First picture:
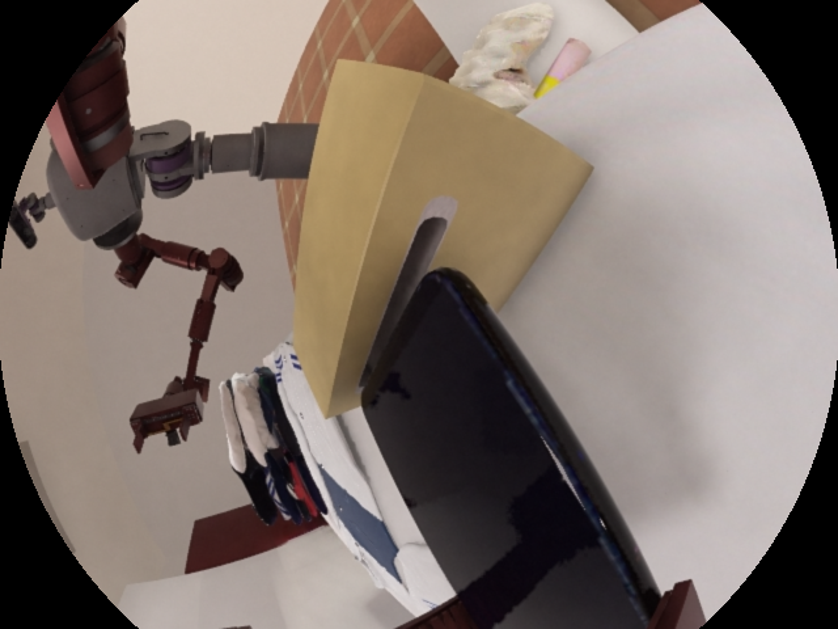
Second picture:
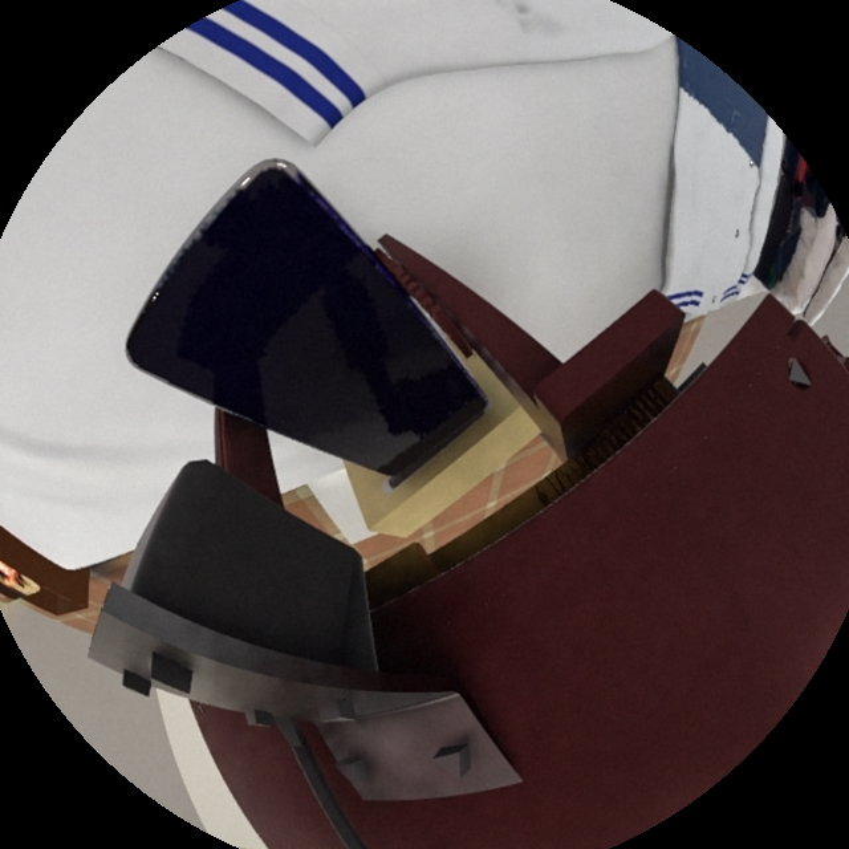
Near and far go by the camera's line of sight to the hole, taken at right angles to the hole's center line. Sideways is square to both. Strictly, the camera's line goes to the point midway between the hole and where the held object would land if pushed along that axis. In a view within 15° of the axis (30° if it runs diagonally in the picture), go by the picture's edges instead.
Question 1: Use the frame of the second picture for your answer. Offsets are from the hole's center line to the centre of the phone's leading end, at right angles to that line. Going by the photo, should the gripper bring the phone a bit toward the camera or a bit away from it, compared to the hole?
A bit away from the camera, 1.8 mm.
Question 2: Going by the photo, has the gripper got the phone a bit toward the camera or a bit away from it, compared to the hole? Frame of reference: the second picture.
A bit toward the camera, 1.8 mm.
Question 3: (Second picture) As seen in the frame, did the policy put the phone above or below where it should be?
Above
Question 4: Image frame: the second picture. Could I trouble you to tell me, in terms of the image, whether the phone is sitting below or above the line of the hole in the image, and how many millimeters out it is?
Above, 5.8 mm
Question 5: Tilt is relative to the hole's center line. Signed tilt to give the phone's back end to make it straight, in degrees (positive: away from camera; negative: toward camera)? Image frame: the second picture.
+6°
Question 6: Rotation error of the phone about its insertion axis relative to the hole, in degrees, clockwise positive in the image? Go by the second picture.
+2
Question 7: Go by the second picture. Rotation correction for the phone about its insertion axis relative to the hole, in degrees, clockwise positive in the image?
-2
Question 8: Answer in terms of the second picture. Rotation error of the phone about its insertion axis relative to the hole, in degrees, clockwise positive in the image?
+2
